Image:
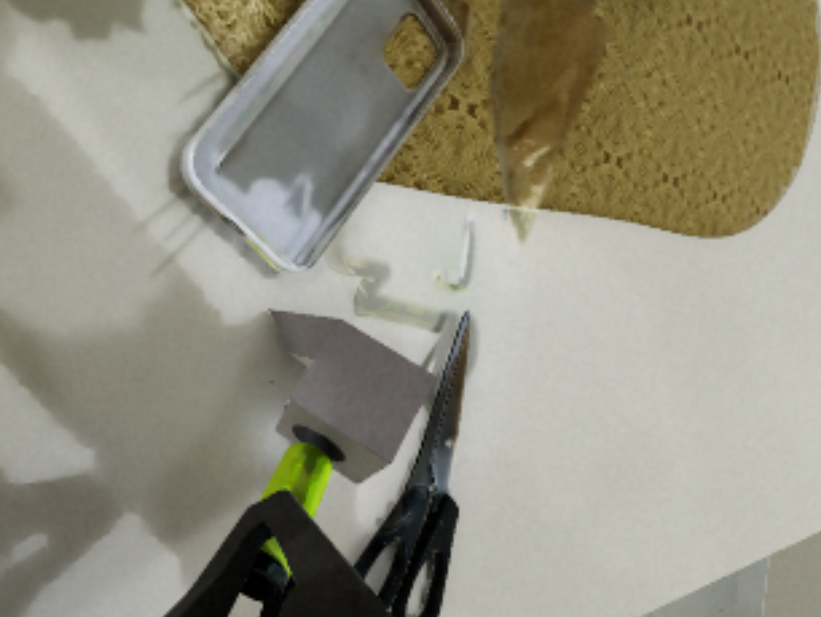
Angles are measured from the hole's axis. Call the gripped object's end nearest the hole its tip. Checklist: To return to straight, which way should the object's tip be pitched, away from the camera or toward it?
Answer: The tip should be pitched 25° toward the camera.

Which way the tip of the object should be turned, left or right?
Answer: It should be turned to the right.

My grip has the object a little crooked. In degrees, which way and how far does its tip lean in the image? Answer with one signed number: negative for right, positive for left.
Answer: 4°
